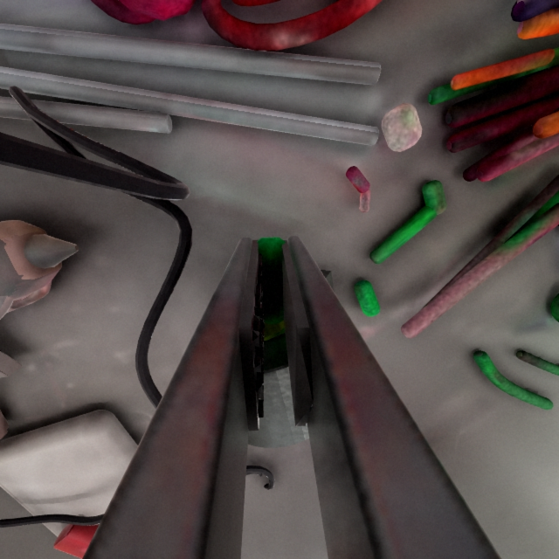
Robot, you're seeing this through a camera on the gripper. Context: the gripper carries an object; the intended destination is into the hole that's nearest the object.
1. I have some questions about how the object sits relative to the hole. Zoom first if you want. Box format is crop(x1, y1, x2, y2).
crop(170, 220, 370, 420)
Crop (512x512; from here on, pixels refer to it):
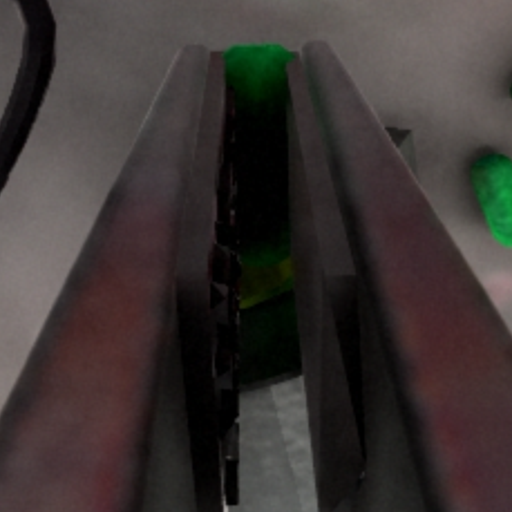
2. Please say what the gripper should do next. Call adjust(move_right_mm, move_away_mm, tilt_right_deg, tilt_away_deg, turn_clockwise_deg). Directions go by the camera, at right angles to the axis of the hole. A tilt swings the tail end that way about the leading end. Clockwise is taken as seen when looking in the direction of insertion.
adjust(-3.0, 3.6, -11, -7, 0)
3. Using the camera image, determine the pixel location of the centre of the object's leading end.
(262, 257)
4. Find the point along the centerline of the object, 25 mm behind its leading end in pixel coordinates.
(256, 73)
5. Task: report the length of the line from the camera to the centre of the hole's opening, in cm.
9.5 cm
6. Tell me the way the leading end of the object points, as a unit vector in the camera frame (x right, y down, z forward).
[0.03, 0.98, 0.21]
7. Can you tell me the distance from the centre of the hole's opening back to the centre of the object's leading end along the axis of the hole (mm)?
2.7 mm
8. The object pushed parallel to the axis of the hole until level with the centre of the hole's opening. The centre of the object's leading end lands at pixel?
(266, 274)
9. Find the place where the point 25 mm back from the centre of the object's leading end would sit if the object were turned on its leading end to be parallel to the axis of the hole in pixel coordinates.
(219, 82)
